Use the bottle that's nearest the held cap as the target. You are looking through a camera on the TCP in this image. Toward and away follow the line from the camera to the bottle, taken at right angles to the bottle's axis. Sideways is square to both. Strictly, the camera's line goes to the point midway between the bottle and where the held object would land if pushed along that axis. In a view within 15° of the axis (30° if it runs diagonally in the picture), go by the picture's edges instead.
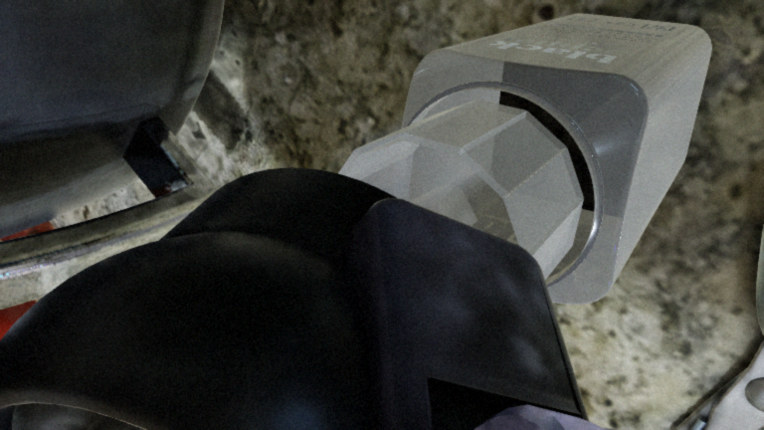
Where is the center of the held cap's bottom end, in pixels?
[331, 318]
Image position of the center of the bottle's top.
[417, 247]
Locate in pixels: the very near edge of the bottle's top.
[500, 183]
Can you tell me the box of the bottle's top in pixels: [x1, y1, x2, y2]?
[324, 136, 528, 351]
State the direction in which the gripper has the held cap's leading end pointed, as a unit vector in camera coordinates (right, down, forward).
[0.34, -0.49, 0.80]
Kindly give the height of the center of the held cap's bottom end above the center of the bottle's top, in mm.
29.8 mm
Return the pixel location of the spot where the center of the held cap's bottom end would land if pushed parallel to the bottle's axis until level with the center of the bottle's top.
[428, 243]
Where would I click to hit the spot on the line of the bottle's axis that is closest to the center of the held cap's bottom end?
[318, 322]
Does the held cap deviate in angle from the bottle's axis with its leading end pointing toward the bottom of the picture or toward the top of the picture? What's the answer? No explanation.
Up
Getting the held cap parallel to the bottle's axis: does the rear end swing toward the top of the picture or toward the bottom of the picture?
Up
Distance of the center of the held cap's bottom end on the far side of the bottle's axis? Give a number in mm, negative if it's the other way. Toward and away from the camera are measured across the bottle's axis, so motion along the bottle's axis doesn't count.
-2.5
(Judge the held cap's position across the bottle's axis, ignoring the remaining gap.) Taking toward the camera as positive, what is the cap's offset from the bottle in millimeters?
2.5 mm
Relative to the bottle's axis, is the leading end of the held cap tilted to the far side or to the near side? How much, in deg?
Far side, 1.0 degrees
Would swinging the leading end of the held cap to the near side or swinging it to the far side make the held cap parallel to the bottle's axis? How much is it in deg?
Near side, 1.0 degrees
